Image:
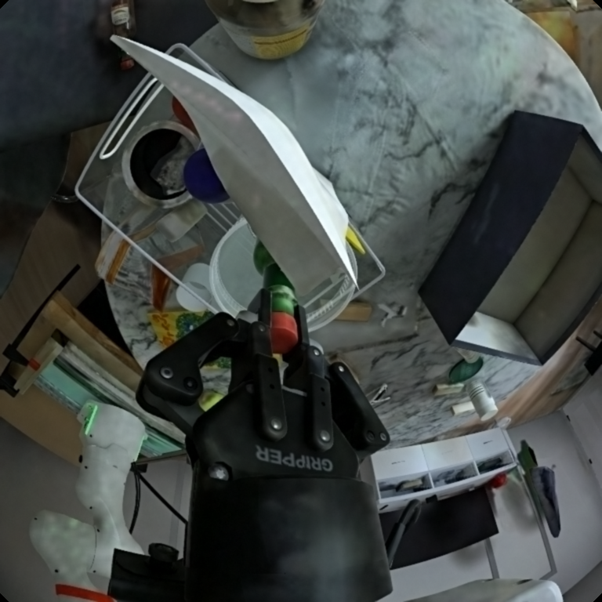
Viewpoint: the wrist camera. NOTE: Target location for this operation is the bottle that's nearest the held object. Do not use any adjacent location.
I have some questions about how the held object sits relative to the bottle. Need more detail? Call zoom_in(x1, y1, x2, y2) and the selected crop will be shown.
zoom_in(230, 280, 330, 380)
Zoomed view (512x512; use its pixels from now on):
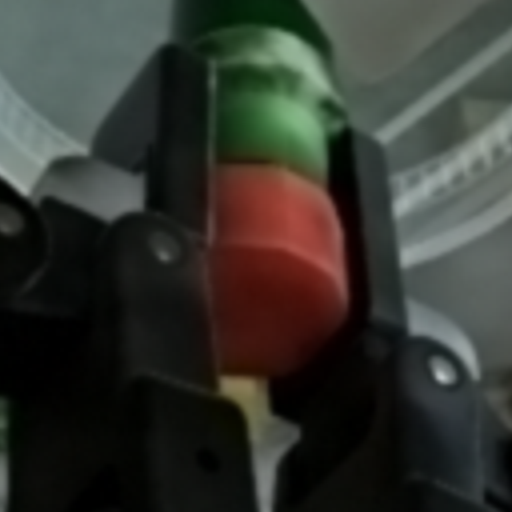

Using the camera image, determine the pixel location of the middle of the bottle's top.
(248, 220)

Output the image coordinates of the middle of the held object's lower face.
(246, 232)

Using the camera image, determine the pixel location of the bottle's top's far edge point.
(248, 278)

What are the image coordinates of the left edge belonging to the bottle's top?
(167, 220)

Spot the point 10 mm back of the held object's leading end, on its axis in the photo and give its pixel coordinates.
(247, 289)

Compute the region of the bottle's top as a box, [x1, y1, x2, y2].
[169, 159, 327, 277]

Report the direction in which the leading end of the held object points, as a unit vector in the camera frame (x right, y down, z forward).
[-0.07, -0.61, 0.79]

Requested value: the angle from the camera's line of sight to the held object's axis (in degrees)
42.7°

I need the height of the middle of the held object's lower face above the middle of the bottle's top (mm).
4.1 mm

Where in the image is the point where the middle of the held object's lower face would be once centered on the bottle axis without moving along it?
(248, 242)

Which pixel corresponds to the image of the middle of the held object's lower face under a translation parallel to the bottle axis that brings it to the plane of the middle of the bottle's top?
(246, 211)

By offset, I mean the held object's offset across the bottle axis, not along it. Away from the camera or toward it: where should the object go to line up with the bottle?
Away from it
